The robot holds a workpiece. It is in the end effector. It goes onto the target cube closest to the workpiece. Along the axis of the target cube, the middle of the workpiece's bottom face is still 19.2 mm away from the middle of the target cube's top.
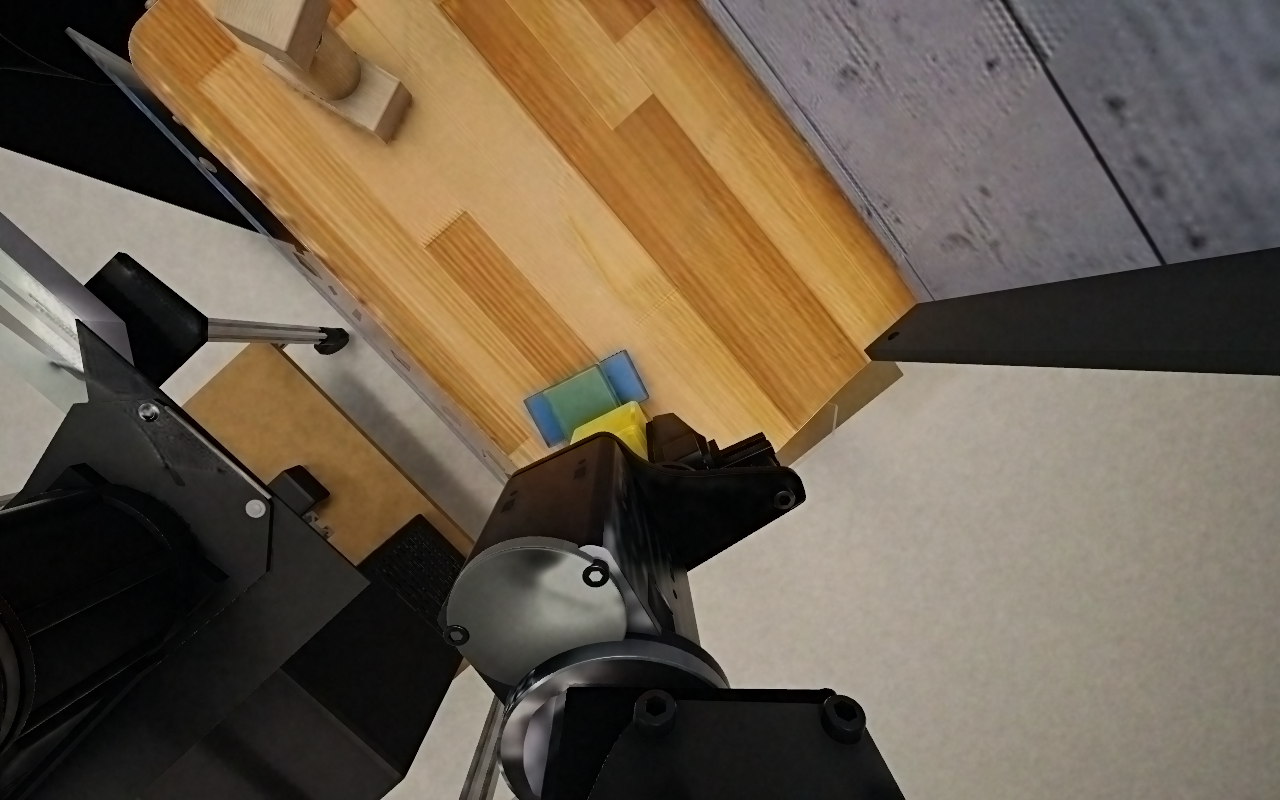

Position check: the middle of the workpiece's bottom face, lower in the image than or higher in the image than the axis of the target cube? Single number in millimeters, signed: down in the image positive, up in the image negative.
+13.6
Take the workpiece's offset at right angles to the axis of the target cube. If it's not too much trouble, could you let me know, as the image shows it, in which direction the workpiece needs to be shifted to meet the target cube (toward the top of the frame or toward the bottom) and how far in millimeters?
Toward the top of the frame, 13.6 mm
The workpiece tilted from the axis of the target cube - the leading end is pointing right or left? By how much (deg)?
2° right
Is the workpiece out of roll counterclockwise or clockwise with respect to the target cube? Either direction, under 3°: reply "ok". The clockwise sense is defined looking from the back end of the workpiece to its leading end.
ok
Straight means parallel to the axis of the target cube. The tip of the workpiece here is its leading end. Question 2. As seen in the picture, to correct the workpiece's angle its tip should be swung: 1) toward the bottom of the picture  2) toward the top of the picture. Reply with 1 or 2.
1
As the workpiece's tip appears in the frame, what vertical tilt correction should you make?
Tip tilted down
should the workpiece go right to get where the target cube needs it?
no
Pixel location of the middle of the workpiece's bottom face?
(620, 444)
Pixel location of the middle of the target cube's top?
(584, 406)
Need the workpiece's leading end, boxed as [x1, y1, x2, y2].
[572, 398, 668, 487]
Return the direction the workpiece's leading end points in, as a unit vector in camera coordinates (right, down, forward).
[-0.02, -0.31, 0.95]
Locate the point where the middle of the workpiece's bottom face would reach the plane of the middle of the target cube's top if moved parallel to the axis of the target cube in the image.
(620, 435)
